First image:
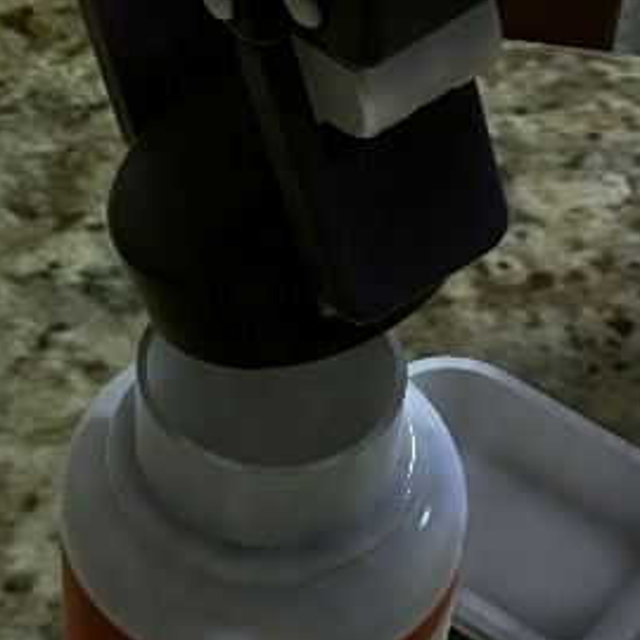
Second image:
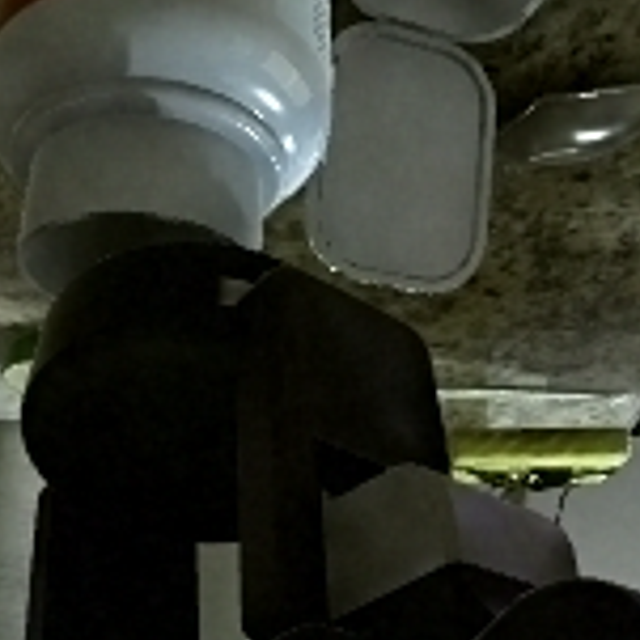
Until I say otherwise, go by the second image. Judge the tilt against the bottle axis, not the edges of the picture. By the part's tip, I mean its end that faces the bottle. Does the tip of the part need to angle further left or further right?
Further left

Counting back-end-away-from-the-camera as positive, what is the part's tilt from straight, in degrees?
-22 degrees

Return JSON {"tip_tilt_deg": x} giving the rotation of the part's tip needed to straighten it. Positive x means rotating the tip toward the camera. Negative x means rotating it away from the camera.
{"tip_tilt_deg": 22}

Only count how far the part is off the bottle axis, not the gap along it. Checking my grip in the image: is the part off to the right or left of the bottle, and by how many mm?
Right, 8.9 mm
